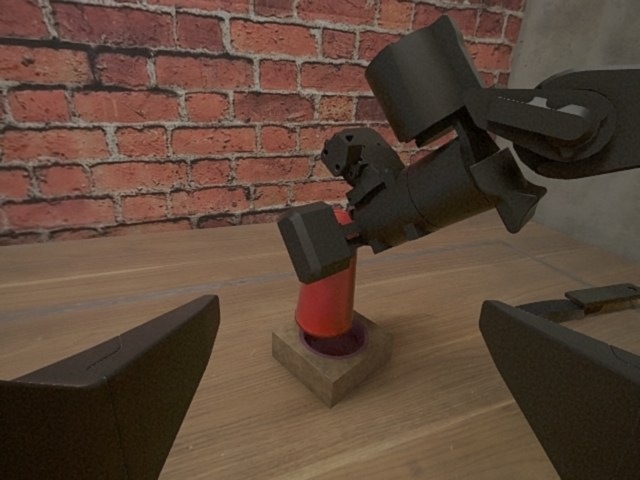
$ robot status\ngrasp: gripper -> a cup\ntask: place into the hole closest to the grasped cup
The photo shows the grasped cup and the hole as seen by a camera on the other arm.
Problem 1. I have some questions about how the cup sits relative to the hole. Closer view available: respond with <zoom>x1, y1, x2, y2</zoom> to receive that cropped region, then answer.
<zoom>220, 220, 390, 390</zoom>
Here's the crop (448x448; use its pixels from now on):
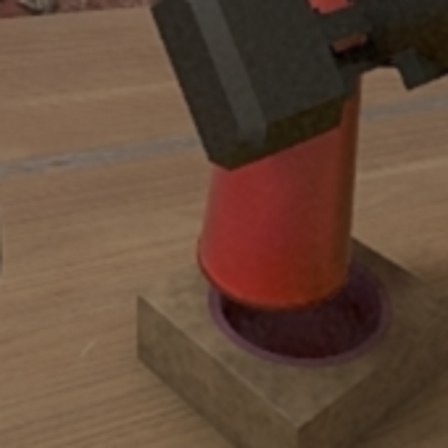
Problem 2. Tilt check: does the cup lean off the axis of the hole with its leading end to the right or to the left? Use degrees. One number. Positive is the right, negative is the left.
-2.1
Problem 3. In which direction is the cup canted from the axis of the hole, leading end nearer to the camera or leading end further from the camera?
Further
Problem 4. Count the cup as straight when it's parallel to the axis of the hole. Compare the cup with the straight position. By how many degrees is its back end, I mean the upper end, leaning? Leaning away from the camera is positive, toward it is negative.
-3.6°
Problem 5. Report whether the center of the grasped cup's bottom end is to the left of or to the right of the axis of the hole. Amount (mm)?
Left, 14.8 mm
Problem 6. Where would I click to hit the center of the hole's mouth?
(300,299)
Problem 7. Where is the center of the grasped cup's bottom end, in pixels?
(273,256)
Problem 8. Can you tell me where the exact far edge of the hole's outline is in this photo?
(303,249)
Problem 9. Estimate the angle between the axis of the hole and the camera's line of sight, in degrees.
50.3°
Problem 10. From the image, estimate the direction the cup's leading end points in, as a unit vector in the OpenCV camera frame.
[-0.09, 0.88, 0.47]
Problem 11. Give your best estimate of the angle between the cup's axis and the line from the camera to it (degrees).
49.2°
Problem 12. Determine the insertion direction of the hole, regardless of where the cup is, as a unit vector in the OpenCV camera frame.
[-0.06, 0.91, 0.41]
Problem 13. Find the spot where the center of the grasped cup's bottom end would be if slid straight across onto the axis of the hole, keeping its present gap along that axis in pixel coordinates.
(304,259)
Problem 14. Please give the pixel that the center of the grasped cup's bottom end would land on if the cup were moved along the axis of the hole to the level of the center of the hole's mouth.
(270,295)
